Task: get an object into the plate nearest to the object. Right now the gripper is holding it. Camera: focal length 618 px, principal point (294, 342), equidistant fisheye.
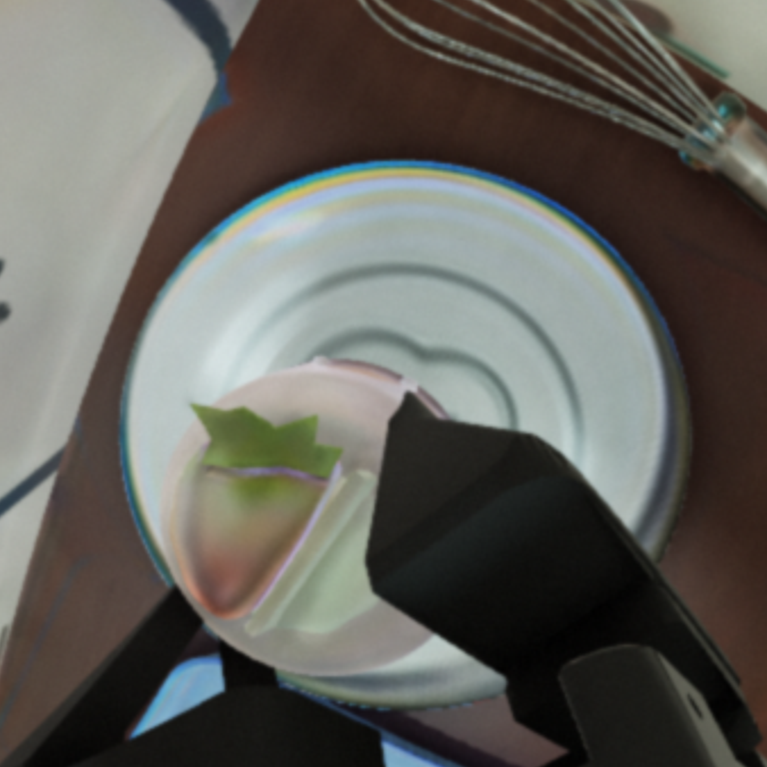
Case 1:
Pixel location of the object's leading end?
(339, 492)
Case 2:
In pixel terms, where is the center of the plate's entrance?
(395, 476)
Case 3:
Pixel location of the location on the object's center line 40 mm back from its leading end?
(293, 560)
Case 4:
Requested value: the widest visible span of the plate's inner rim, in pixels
560 px
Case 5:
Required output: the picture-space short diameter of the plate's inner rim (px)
536 px
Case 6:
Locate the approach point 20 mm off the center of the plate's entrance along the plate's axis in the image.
(389, 498)
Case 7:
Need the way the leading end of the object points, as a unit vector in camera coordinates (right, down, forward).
[0.28, -0.09, 0.96]
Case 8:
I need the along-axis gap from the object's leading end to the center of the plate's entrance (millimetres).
52.1 mm
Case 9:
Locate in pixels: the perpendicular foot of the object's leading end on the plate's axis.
(377, 545)
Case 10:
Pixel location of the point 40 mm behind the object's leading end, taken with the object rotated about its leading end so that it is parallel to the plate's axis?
(302, 567)
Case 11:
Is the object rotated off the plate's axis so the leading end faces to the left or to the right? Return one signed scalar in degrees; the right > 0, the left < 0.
2.8
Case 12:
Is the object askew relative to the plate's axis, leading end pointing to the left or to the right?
Right
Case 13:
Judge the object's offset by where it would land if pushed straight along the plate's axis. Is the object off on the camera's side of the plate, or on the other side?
the camera's side
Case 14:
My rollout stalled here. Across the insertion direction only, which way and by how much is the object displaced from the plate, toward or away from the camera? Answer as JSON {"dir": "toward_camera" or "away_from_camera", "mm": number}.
{"dir": "toward_camera", "mm": 10.5}
